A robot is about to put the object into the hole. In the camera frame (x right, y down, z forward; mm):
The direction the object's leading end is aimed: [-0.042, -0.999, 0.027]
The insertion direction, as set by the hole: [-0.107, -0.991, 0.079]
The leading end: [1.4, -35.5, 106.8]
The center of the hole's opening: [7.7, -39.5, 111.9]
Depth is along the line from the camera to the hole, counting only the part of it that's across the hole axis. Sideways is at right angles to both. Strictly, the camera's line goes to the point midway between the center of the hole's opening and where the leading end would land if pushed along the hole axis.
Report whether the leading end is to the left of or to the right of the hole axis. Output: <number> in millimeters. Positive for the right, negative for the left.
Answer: -6.3
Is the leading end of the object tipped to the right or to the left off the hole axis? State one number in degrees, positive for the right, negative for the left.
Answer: +4
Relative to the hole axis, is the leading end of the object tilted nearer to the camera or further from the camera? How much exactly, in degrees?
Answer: 3° nearer
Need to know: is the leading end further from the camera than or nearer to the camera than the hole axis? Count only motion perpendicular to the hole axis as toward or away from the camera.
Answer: nearer
